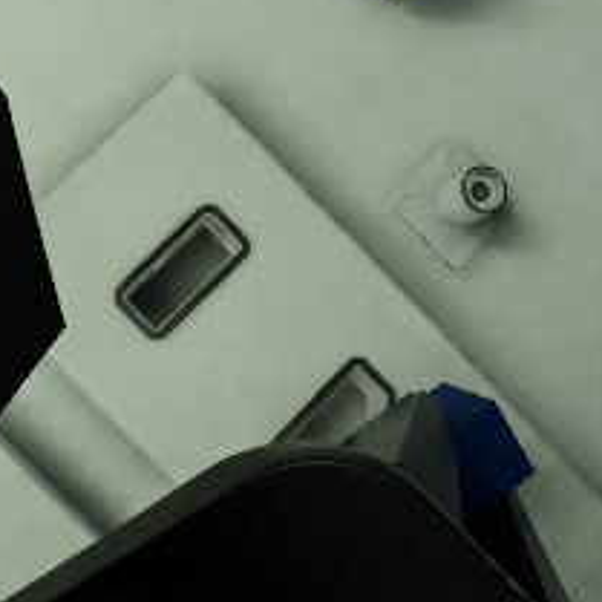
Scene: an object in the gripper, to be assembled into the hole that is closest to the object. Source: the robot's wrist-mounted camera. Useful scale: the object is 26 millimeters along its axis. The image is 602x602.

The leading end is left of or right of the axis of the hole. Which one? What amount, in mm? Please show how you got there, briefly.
Leading end at (379, 443), hole at (340, 430)
Gap along the axis ≈ 15.3 mm
Pushed straight in, it lands at (355, 437)
Its miss has a component of 14.4 px right
Scale that way ≈ 5.82 px/mm
Offset = 14.4 / 5.82 = 2.5 mm
So: right, 2.5 mm
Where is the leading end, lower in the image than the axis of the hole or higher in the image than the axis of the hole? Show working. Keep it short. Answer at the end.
Leading end at (379, 443), hole at (340, 430)
Gap along the axis ≈ 15.3 mm
Pushed straight in, it lands at (355, 437)
Its miss has a component of 7.8 px down in the image
Scale that way ≈ 5.95 px/mm
Offset = 7.8 / 5.95 = 1.3 mm
So: lower
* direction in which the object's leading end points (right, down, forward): [-0.32, -0.05, 0.95]
